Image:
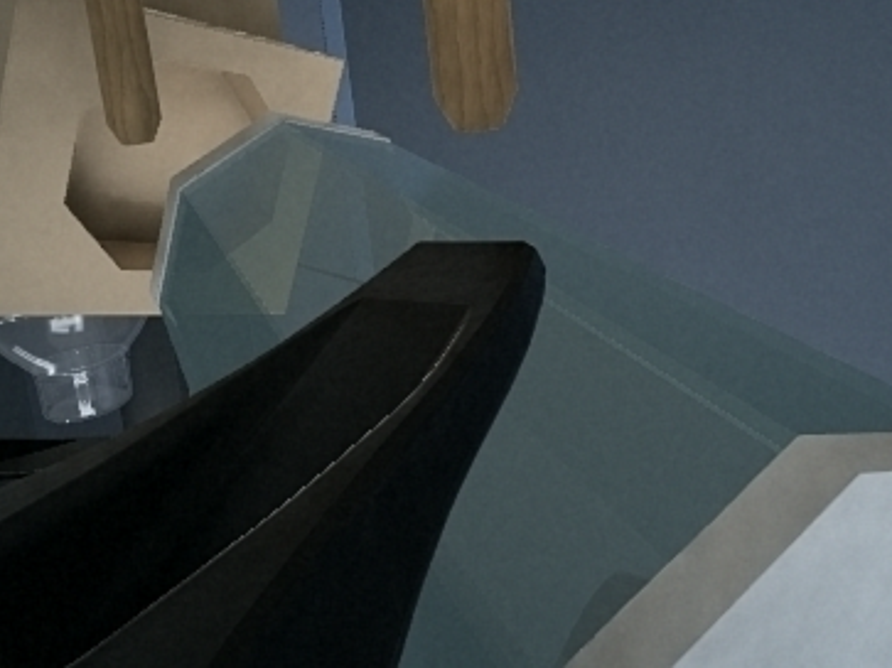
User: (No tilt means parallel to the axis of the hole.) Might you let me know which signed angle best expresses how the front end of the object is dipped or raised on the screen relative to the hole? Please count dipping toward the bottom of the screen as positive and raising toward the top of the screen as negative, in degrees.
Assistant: +3°

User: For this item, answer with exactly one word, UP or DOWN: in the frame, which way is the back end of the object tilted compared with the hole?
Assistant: UP

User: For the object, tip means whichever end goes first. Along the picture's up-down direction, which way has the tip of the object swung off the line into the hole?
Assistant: Downward

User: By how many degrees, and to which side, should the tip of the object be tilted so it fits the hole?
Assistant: 10° to the left

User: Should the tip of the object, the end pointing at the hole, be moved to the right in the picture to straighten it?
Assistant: No

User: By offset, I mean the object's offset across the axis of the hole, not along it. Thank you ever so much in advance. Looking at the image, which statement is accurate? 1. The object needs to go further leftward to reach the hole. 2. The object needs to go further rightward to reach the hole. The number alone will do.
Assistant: 1

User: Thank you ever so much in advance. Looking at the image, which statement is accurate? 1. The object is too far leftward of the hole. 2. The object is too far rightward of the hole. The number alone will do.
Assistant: 2

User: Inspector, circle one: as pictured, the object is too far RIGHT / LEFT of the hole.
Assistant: Right

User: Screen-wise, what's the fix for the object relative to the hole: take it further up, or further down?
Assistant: Take it further up on the screen.
